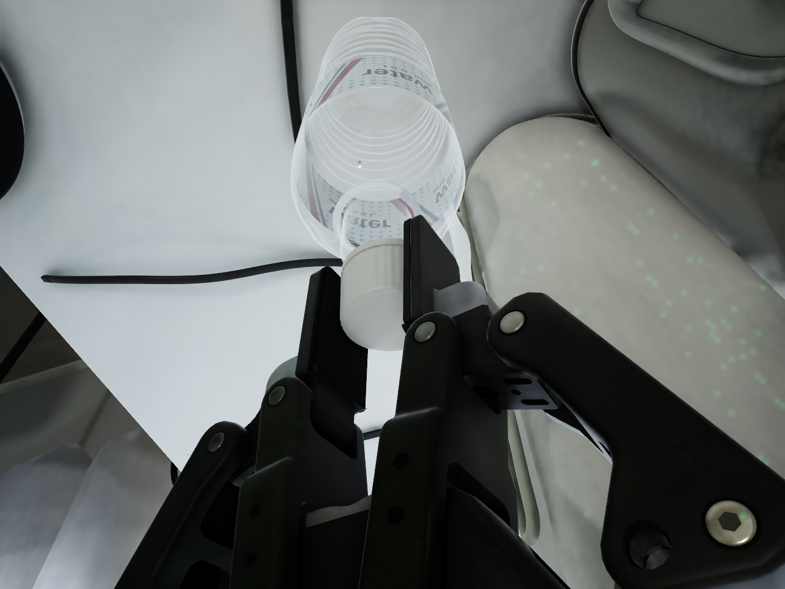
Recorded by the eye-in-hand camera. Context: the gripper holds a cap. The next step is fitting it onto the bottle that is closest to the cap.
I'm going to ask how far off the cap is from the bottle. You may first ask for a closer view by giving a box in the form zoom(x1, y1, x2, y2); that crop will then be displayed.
zoom(320, 180, 470, 330)
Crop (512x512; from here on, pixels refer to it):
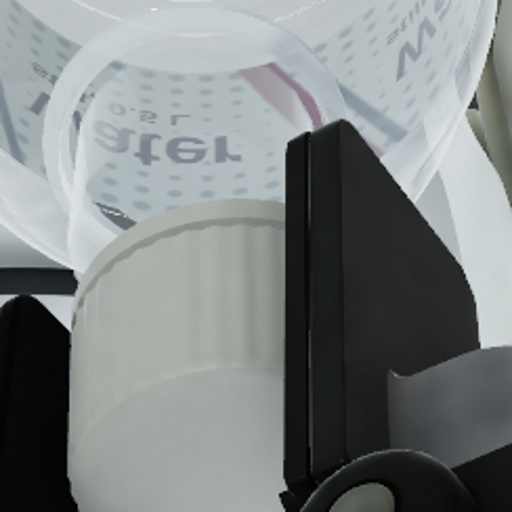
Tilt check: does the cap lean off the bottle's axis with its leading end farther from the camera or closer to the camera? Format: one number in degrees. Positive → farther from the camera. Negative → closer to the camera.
-11
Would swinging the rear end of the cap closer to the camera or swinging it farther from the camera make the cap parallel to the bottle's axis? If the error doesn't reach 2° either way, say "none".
Closer
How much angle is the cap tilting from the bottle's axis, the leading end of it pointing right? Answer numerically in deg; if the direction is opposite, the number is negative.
0
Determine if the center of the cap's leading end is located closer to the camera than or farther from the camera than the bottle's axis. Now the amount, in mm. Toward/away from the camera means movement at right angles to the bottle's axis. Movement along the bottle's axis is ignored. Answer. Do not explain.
Farther, 2 mm
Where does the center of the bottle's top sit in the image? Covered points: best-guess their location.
(195, 244)
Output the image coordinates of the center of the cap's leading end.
(236, 322)
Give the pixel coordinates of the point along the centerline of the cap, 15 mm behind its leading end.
(241, 456)
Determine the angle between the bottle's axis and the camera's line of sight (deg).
32°
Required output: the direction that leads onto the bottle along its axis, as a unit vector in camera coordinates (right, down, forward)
[-0.02, -0.59, 0.81]
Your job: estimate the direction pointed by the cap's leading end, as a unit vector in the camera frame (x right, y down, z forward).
[-0.03, -0.73, 0.69]
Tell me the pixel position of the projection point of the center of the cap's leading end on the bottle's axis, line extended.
(195, 299)
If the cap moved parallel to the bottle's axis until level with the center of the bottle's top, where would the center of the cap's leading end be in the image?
(234, 266)
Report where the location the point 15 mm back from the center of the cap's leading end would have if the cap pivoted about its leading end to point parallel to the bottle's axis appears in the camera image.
(239, 430)
